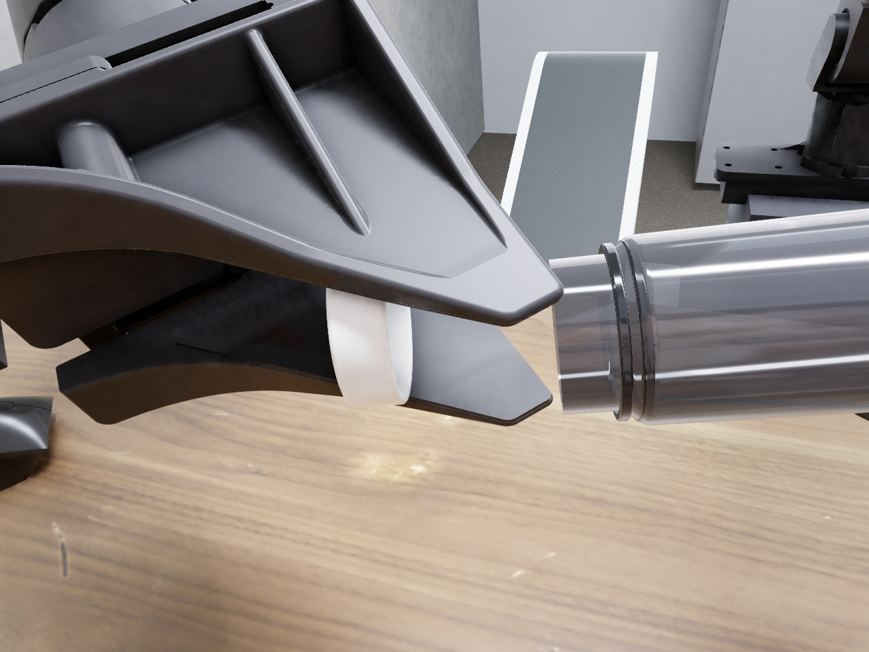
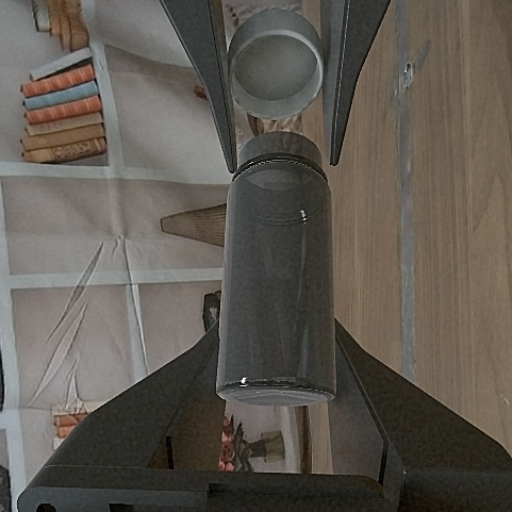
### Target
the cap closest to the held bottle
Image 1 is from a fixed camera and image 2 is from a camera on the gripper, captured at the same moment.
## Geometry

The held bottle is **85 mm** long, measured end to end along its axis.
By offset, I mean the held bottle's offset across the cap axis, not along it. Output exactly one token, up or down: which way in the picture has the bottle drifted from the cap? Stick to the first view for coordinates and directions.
down
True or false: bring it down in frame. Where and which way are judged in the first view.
False
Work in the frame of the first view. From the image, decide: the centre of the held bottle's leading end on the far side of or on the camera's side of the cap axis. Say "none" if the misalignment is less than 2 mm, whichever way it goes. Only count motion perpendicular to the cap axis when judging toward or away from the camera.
camera's side
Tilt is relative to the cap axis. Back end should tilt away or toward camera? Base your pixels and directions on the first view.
away
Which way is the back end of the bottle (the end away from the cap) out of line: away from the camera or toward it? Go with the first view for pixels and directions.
Toward it
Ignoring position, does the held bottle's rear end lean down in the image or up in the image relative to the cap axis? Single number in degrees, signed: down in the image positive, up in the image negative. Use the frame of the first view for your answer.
-1
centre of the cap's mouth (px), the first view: [400, 318]
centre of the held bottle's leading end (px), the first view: [555, 336]
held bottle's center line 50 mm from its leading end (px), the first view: [834, 313]
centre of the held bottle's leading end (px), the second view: [279, 163]
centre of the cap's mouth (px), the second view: [276, 80]
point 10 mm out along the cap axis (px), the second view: [277, 101]
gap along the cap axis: 3.10 cm
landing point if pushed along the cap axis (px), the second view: [275, 99]
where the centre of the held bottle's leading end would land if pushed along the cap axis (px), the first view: [399, 348]
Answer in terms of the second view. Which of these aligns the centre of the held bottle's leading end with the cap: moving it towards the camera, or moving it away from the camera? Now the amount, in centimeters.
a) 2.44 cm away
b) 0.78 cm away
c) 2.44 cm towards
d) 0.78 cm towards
d
